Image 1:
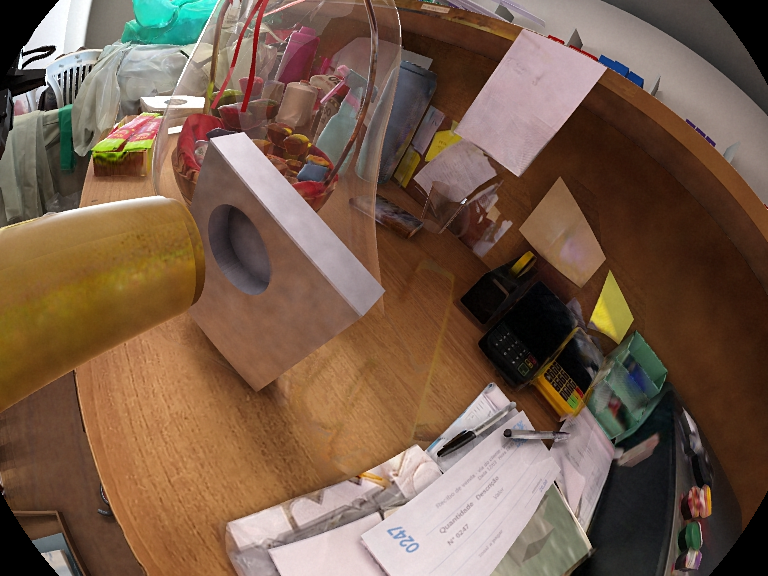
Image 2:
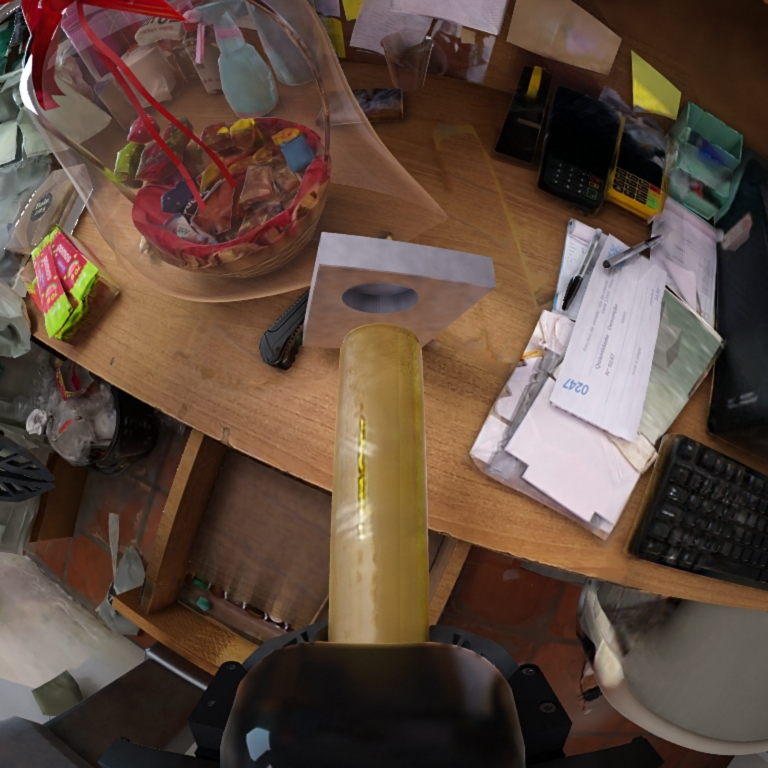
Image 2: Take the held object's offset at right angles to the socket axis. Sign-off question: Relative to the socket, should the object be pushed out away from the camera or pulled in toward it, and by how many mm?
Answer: Out away from the camera, 19 mm
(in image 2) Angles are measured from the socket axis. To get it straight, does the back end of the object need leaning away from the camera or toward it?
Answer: Away from the camera
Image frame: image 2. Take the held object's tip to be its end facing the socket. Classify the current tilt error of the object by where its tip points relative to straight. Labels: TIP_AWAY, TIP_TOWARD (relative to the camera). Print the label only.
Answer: TIP_AWAY
